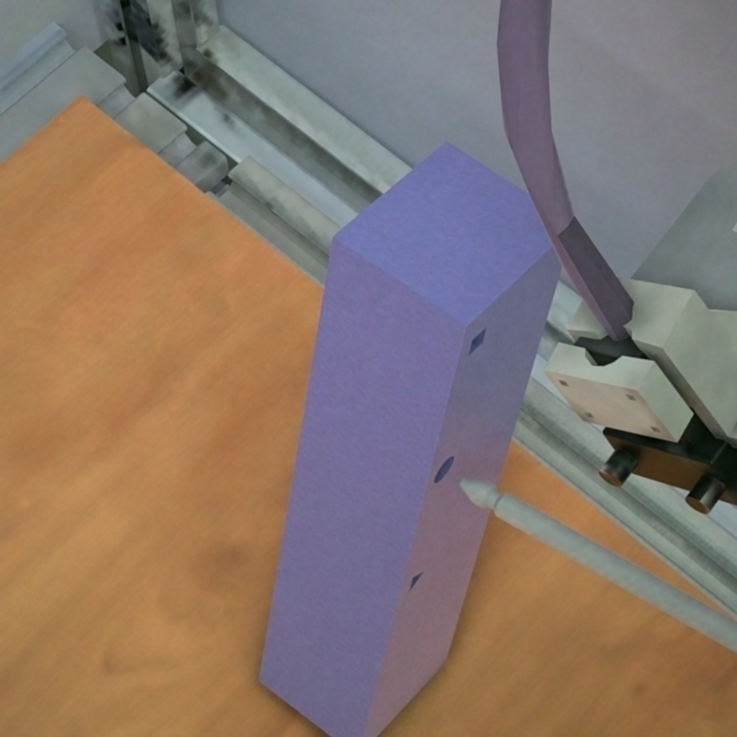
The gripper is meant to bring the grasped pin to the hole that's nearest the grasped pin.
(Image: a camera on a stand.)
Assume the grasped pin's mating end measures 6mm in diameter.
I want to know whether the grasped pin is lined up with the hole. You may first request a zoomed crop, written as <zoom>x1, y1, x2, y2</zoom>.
<zoom>410, 410, 590, 590</zoom>
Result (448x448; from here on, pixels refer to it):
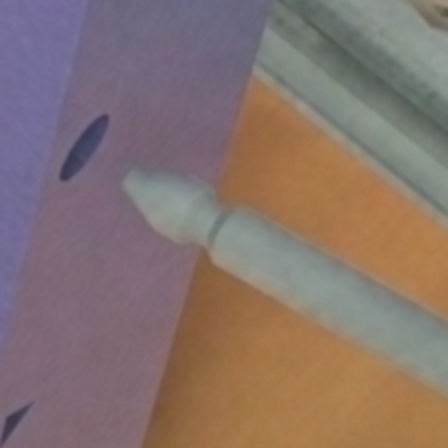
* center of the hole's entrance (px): (84, 147)
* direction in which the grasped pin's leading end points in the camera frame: [-0.79, -0.43, 0.44]

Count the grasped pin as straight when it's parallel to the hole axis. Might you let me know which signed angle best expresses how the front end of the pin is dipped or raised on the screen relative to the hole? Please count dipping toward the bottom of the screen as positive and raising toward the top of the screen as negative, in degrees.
+5°

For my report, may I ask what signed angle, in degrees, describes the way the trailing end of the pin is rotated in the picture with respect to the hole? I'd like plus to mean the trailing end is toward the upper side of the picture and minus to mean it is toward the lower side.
+5°
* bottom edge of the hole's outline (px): (61, 181)
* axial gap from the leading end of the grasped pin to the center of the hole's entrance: 4.9 mm
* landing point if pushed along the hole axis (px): (85, 147)
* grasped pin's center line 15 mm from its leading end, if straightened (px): (258, 268)
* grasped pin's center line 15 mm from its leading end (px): (261, 252)
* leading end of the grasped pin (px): (127, 177)
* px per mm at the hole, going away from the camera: 2.8

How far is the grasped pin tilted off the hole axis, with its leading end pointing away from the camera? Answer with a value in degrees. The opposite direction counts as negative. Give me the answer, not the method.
8

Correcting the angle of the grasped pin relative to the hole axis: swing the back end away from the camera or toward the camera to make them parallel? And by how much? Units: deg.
away, 8°
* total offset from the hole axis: 0.2 mm
